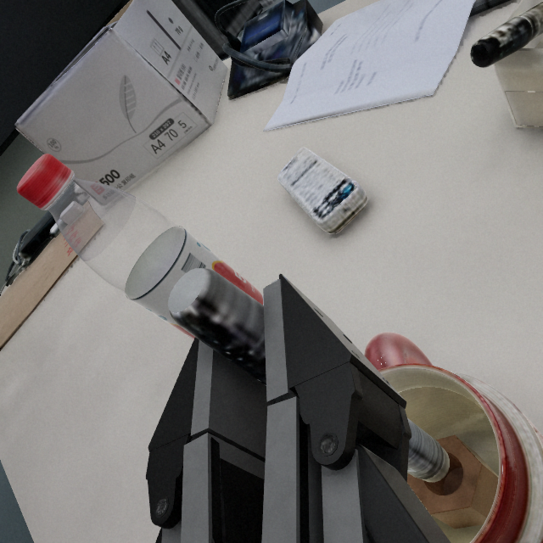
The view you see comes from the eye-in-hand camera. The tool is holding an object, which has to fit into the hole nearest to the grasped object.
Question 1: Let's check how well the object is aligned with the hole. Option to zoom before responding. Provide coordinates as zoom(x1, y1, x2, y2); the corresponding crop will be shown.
zoom(410, 413, 540, 543)
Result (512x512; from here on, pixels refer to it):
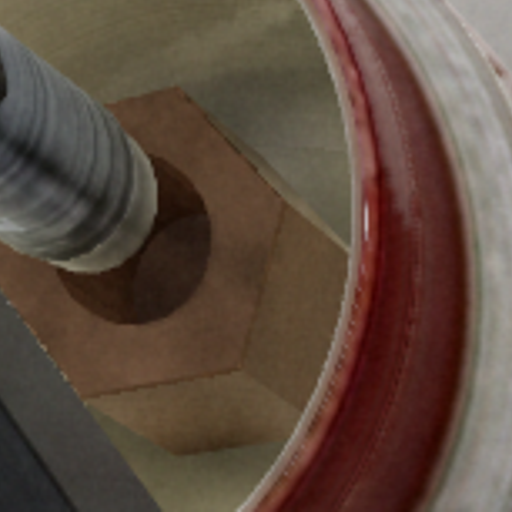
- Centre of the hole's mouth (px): (128, 236)
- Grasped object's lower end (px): (92, 200)
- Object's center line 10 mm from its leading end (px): (51, 171)
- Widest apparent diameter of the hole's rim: 173 px
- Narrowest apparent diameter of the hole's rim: 160 px
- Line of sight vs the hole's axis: 29 degrees
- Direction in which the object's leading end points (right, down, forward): [0.62, 0.53, 0.57]
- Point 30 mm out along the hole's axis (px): (6, 148)
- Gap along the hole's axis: 23 mm
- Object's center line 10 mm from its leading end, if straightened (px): (49, 169)
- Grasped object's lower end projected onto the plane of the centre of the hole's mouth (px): (183, 265)
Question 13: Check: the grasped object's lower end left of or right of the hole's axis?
Right
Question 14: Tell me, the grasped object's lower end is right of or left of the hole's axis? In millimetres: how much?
Right, 5 mm
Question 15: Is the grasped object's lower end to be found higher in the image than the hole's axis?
No
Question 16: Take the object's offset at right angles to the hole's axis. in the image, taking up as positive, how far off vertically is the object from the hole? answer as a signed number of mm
-5 mm
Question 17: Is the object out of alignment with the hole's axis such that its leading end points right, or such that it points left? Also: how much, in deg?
Left, 1 degree
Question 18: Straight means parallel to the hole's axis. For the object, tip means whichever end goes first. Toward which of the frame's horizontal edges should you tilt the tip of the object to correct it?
Toward the bottom edge
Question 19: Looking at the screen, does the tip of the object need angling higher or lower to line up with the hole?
Lower
